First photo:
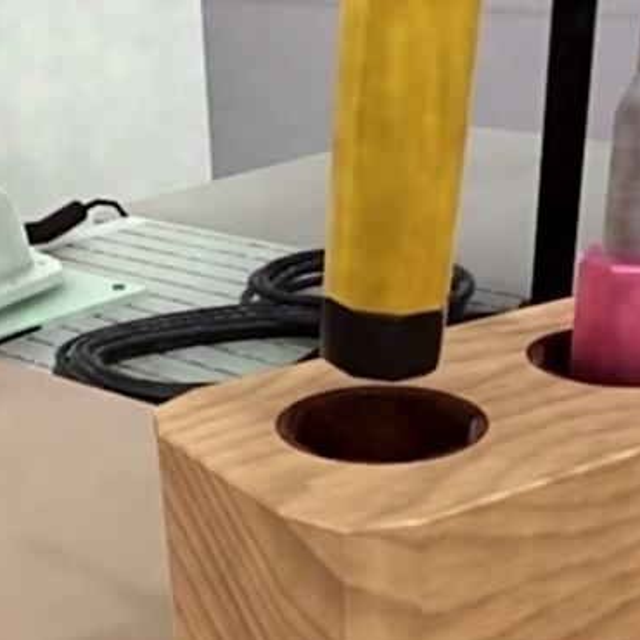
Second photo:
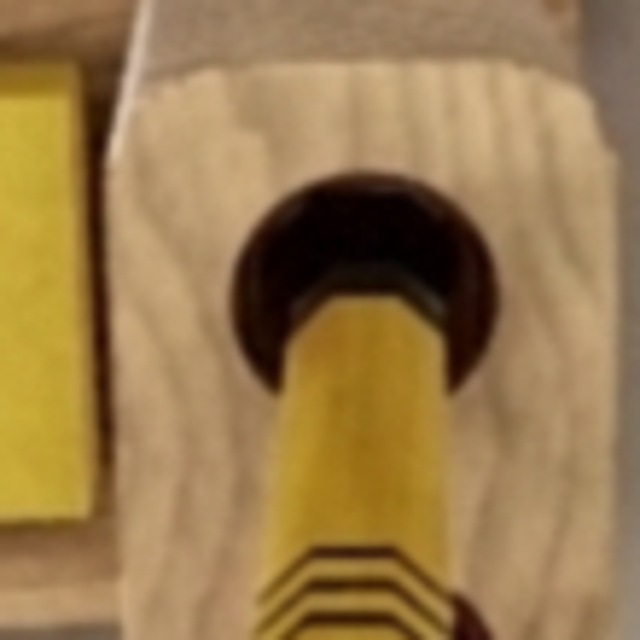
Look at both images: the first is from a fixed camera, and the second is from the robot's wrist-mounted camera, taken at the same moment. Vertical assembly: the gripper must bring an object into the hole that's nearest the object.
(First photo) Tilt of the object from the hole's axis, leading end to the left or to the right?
left
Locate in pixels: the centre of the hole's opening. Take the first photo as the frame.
(381,422)
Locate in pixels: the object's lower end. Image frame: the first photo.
(380,362)
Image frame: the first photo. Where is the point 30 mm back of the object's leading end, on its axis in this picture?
(407,67)
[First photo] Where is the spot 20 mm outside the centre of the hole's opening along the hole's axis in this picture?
(383,243)
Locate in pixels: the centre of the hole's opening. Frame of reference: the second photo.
(364,300)
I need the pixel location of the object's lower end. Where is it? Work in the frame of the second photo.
(368,327)
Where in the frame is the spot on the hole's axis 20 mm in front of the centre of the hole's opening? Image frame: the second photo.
(375,390)
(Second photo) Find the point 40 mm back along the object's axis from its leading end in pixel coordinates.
(357,573)
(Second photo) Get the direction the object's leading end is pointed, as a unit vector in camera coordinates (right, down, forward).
[0.03, -0.25, 0.97]
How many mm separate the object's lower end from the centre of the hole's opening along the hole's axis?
7.0 mm
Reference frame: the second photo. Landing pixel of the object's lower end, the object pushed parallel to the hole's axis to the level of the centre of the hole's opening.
(364,297)
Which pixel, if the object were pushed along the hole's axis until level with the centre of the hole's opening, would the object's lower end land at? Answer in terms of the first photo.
(379,422)
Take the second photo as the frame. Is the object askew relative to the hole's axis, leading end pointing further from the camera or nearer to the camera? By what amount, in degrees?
nearer, 3 degrees
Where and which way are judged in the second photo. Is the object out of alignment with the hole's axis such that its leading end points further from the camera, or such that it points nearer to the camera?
nearer
